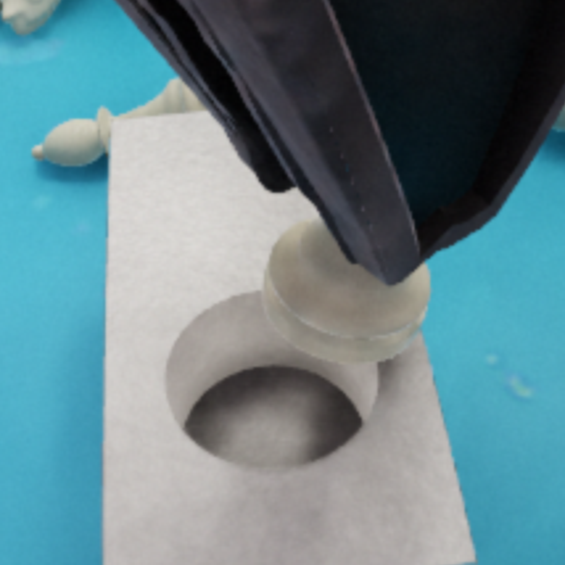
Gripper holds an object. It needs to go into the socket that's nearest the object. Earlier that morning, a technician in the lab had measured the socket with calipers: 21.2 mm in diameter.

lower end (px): (342, 302)
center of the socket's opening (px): (271, 373)
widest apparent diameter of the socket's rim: 213 px
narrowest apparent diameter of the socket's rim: 178 px
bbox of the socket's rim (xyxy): [165, 289, 378, 469]
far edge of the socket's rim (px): (276, 289)
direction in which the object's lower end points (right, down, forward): [-0.09, 0.73, 0.67]
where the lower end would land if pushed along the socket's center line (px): (340, 327)
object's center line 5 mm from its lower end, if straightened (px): (344, 270)
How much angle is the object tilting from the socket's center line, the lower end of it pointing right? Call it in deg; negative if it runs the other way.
-8.6
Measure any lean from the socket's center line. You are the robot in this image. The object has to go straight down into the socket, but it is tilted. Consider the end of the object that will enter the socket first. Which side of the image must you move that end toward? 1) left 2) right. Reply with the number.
2
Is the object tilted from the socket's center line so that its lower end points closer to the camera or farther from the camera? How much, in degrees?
6.3° closer
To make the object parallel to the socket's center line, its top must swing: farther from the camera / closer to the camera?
closer
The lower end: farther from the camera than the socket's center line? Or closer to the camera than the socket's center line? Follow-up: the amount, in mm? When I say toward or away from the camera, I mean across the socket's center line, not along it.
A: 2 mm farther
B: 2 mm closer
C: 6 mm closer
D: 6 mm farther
D
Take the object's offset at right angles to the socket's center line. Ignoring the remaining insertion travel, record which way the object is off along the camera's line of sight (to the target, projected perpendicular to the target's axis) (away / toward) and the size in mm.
Away, 6 mm
